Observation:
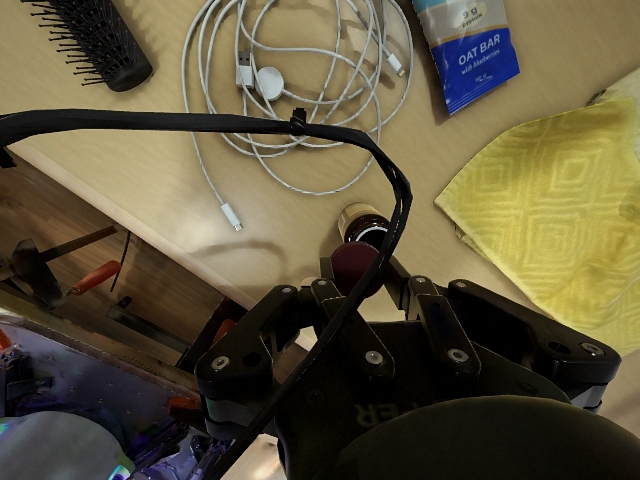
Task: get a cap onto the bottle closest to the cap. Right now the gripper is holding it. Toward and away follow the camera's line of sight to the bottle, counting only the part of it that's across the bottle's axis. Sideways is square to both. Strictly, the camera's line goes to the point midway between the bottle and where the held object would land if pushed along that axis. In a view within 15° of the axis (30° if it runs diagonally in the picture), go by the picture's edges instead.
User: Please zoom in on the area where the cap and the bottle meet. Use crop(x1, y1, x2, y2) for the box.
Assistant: crop(310, 190, 460, 340)
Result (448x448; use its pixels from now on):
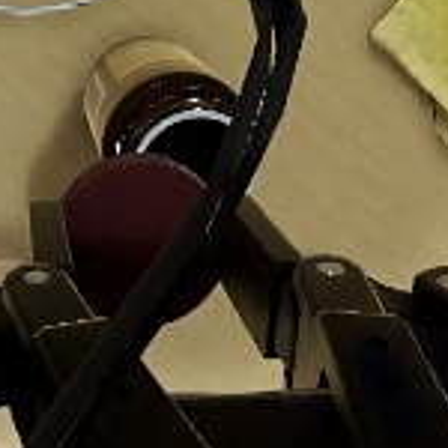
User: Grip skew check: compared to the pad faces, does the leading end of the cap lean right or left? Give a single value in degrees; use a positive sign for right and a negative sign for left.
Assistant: 0
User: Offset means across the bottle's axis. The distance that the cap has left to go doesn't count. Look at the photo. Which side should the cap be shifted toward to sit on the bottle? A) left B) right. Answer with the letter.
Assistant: B
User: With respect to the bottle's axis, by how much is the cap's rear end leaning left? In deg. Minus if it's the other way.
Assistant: -4
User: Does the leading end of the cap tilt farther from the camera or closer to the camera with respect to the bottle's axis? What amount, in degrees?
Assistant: 6 deg farther
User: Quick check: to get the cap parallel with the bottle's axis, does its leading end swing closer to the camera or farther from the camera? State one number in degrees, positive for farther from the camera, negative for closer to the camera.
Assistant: -6
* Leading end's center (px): (135, 234)
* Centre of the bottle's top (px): (195, 172)
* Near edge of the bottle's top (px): (168, 118)
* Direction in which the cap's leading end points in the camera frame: [-0.03, -0.21, 0.98]
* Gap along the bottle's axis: 24.9 mm
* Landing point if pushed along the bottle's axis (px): (121, 194)
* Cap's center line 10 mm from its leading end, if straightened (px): (142, 253)
